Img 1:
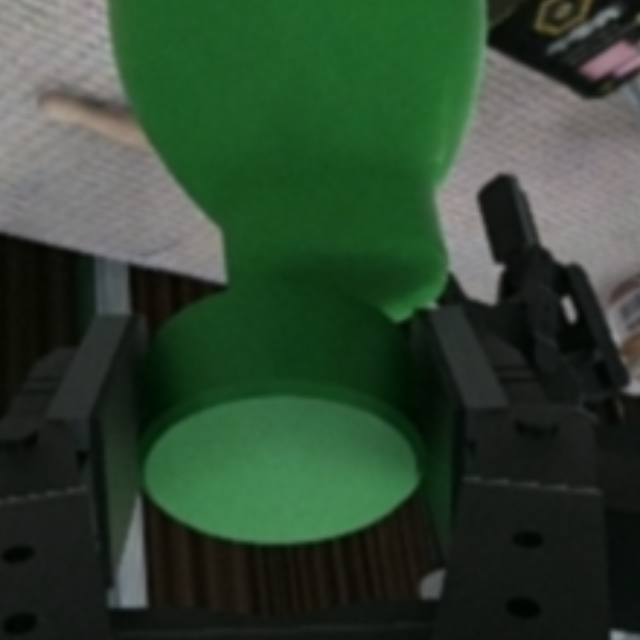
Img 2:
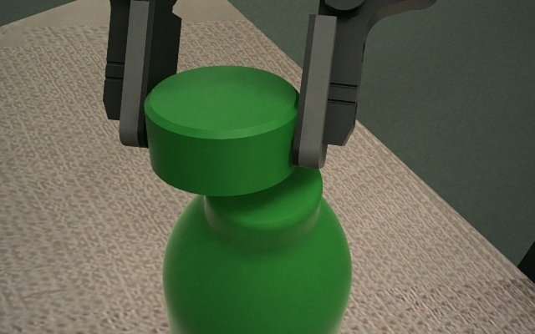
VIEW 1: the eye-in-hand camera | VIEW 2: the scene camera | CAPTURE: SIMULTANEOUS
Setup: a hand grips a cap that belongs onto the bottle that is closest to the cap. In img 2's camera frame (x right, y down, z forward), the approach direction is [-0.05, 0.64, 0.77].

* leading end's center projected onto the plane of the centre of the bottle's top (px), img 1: [272, 311]
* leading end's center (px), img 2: [225, 153]
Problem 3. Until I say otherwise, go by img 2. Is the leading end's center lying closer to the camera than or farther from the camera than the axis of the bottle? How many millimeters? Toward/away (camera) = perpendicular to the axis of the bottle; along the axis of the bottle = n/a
closer, 1 mm
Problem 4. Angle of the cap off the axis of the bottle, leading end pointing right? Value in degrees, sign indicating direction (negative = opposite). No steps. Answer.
2
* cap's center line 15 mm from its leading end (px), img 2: [223, 103]
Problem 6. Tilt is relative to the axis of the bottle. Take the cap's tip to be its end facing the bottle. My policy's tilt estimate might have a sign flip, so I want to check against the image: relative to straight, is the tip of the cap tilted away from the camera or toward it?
The tip is tilted toward the camera.
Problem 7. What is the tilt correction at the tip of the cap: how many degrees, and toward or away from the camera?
18° away from the camera
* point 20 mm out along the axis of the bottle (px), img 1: [361, 423]
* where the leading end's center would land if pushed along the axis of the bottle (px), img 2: [225, 176]
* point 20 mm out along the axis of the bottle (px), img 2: [267, 127]
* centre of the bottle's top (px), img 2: [263, 176]
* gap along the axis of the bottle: 10 mm
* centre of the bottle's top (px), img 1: [341, 296]
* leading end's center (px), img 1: [280, 372]
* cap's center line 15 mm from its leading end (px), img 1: [280, 460]
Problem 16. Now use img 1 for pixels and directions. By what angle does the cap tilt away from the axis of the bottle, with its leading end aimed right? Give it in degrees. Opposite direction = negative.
5
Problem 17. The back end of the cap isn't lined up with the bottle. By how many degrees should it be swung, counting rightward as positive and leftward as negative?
+5°
